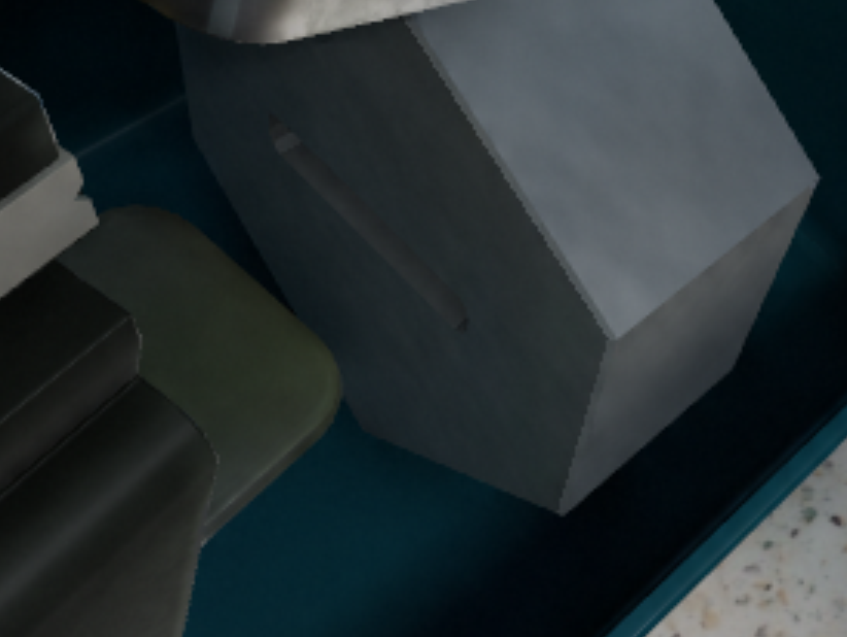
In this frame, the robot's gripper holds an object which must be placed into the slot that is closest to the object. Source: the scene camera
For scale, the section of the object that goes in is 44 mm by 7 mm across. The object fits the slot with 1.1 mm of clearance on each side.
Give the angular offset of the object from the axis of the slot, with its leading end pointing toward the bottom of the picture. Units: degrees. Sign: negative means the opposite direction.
-5
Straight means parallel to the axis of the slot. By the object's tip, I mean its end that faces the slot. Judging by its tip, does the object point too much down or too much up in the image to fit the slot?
up
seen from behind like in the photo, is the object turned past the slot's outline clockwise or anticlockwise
clockwise
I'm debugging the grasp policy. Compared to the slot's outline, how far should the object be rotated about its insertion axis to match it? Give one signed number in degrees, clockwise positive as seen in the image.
-8°
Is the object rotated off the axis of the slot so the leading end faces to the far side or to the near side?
far side
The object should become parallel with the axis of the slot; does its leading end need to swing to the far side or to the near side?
near side
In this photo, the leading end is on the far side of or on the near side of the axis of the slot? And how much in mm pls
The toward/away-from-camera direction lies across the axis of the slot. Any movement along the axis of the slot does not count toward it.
0.1 mm to the near side
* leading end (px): (257, 287)
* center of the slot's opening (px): (364, 221)
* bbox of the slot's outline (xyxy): [268, 114, 468, 332]
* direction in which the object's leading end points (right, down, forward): [0.55, -0.54, 0.64]
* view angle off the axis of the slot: 69°
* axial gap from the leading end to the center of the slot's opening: 18.7 mm
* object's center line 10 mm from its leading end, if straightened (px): (196, 326)
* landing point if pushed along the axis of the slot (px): (363, 219)
